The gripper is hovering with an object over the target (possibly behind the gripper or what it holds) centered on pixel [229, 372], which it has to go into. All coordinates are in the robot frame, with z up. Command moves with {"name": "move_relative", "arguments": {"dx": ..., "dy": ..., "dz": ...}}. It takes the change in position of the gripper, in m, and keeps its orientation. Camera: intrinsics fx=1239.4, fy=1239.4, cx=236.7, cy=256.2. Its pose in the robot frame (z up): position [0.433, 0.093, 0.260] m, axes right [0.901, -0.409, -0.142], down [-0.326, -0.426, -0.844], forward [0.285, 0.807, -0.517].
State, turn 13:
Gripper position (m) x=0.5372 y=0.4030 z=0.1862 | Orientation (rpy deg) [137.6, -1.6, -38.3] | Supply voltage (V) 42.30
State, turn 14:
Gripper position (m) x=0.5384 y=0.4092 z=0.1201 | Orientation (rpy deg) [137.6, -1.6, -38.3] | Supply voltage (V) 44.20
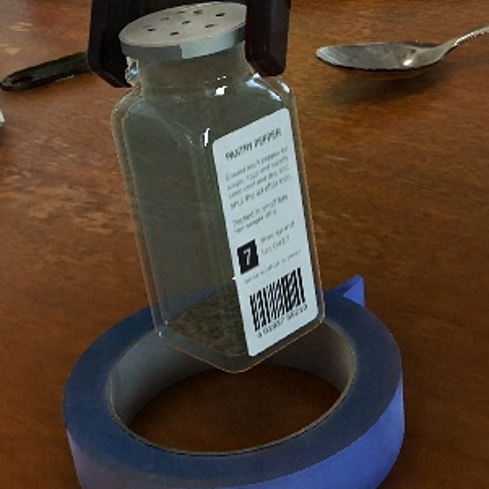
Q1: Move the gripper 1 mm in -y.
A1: {"name": "move_relative", "arguments": {"dx": 0.0000, "dy": -0.0010, "dz": 0.0000}}
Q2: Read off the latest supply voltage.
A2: 44.20 V
